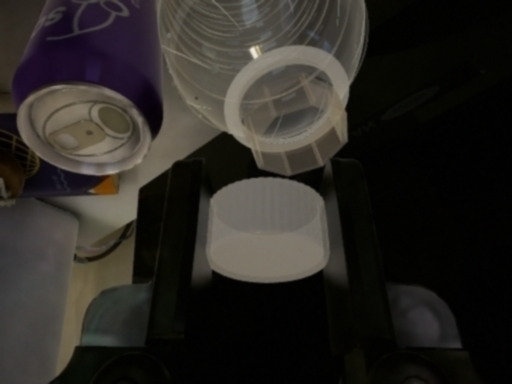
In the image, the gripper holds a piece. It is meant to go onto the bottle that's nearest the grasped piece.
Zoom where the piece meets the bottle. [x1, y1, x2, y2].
[160, 50, 400, 290]
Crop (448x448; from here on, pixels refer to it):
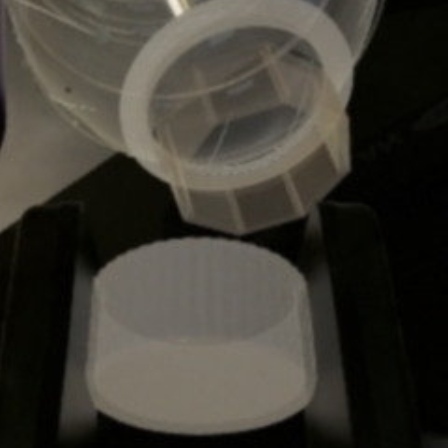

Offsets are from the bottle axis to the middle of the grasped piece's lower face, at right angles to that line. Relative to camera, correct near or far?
Near

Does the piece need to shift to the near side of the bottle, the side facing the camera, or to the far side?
near

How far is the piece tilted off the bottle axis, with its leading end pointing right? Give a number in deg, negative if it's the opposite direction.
10.8

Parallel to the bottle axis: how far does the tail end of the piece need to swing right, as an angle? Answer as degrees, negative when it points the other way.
10.8

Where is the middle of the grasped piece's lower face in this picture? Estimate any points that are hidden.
(198, 301)

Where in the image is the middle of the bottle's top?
(262, 173)

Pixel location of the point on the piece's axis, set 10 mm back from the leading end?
(199, 370)

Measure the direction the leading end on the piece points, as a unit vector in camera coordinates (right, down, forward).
[0.01, -0.82, 0.57]

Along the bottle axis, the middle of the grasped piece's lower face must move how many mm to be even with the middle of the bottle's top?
7.9 mm

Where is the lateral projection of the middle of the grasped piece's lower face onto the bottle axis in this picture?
(279, 221)

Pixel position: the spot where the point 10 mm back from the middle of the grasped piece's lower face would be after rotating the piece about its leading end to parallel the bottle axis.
(214, 368)

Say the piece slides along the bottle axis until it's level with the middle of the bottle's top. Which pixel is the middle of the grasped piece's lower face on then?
(187, 255)
